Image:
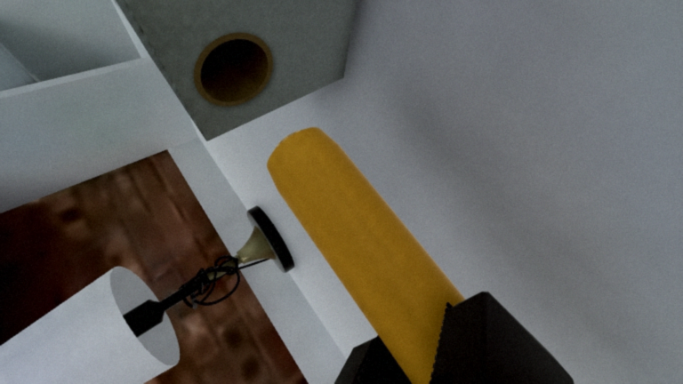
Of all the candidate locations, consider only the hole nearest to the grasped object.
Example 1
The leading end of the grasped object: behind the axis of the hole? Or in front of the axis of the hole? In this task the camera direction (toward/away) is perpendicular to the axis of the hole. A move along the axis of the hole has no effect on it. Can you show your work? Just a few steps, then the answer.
Leading end at (291, 145), hole at (236, 73)
Gap along the axis ≈ 29.8 mm
Pushed straight in, it lands at (230, 66)
Its miss has a component of 9.5 px toward the viewer
Scale that way ≈ 3.06 px/mm
Offset = 9.5 / 3.06 = 3.1 mm
Answer: in front
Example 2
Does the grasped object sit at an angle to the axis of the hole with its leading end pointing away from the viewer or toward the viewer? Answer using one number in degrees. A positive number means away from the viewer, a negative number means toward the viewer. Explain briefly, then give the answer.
If it were straight, the grasped object would be seen about 61° from end-on
It's seen about 65° from end-on
Its tail end leans 65 - 61 = 4° away from the viewer, so its leading end points toward the viewer
Answer: -4
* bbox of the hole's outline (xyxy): [200, 39, 268, 101]
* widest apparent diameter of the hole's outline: 71 px
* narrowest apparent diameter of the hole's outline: 59 px
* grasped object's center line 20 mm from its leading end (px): (340, 210)
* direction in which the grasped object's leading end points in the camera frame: [-0.60, -0.78, 0.19]
